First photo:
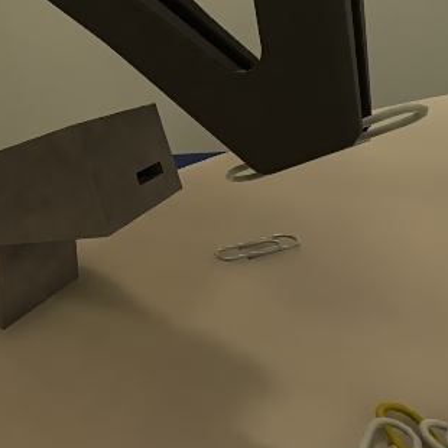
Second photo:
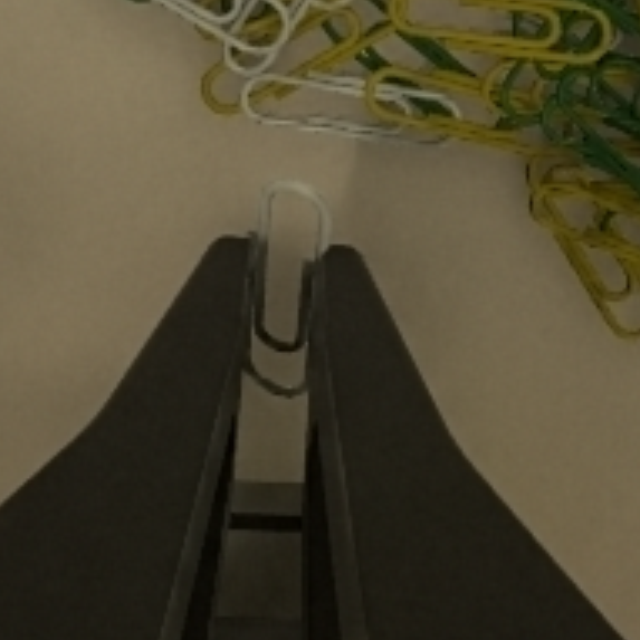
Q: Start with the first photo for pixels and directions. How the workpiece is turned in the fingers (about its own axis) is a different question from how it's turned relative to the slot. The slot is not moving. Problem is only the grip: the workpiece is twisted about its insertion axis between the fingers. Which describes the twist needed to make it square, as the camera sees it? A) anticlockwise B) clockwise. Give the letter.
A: A

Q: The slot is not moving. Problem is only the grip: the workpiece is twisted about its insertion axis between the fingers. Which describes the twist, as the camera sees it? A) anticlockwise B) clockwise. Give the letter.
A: B

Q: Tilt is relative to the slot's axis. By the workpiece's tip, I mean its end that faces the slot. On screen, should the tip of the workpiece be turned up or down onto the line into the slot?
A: up

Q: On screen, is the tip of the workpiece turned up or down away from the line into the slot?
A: down

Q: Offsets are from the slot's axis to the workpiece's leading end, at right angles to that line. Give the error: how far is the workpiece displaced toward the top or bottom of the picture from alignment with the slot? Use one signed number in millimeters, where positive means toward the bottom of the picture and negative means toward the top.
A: +4 mm

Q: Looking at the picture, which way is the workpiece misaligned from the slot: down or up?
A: Down

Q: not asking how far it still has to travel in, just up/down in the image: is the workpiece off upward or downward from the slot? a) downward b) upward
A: a

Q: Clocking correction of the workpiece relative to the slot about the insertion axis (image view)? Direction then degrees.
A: CCW 25 deg

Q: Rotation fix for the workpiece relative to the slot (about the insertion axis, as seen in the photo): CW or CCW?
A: CCW

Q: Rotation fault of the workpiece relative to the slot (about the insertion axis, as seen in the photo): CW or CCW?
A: CW
